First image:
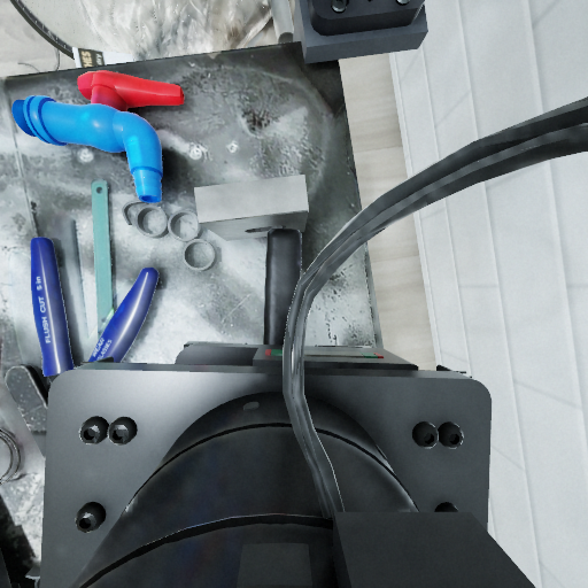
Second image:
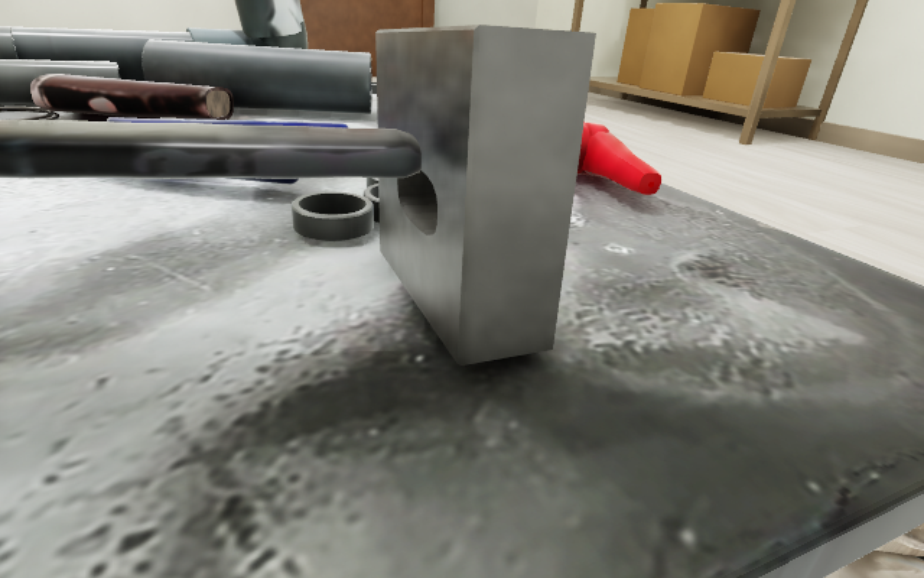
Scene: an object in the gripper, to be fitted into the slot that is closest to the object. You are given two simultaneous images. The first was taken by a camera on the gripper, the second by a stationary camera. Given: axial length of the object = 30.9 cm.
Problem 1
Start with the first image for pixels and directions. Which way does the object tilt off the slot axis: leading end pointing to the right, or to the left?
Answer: right
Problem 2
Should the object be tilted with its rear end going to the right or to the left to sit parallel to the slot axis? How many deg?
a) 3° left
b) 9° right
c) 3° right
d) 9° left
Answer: b
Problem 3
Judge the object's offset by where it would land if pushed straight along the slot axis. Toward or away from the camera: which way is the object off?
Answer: Toward the camera
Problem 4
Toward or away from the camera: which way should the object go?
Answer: Away from the camera
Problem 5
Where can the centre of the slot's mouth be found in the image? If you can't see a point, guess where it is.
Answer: (265, 229)
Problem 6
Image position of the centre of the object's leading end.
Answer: (284, 228)
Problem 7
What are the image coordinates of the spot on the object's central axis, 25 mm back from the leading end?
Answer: (283, 271)
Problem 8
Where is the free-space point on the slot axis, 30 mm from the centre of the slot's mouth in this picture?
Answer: (271, 277)
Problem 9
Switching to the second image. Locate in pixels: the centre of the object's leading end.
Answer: (416, 152)
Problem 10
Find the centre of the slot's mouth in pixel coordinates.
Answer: (415, 196)
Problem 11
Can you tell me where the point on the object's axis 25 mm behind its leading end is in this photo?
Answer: (251, 150)
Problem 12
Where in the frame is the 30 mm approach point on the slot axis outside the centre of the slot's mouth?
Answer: (246, 205)
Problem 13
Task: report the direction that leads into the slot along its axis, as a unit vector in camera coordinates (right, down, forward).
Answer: [0.93, -0.11, 0.35]
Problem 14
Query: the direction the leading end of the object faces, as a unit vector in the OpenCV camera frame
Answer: [0.97, -0.04, 0.22]
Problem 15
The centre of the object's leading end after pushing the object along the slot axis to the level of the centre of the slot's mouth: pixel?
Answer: (437, 151)
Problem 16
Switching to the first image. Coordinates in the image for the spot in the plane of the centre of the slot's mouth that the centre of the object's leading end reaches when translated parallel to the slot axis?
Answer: (283, 222)
